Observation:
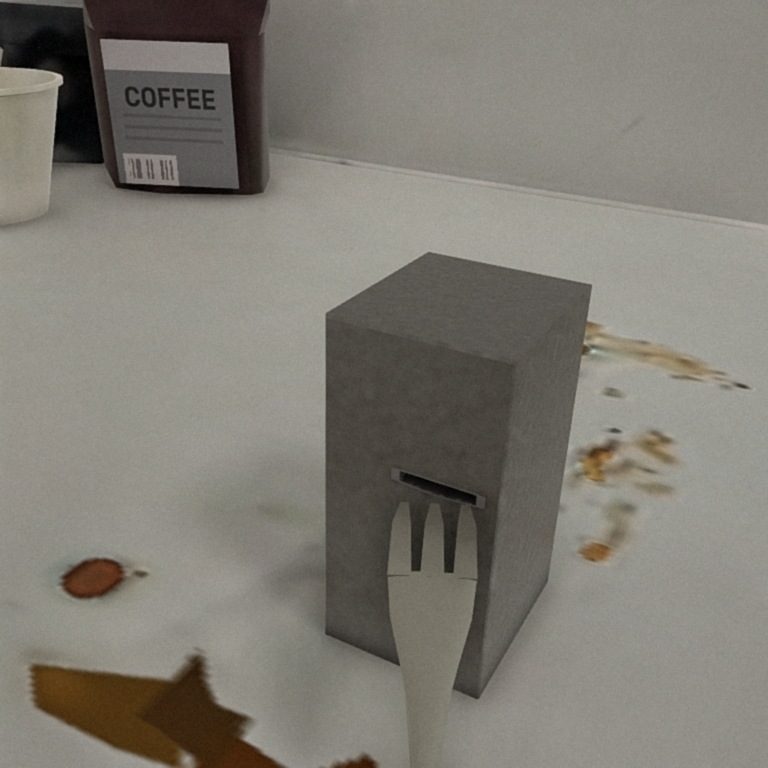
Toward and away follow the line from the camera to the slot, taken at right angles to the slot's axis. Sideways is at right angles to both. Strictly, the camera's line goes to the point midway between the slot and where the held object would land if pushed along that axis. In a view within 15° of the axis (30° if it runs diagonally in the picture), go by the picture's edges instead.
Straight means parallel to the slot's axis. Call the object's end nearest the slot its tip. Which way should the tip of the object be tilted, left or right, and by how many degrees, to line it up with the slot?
Right, 27 degrees

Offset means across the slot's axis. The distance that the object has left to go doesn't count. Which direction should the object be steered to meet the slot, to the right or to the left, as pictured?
It should be steered to the left.

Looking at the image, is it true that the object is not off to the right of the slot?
No

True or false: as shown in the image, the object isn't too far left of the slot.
True
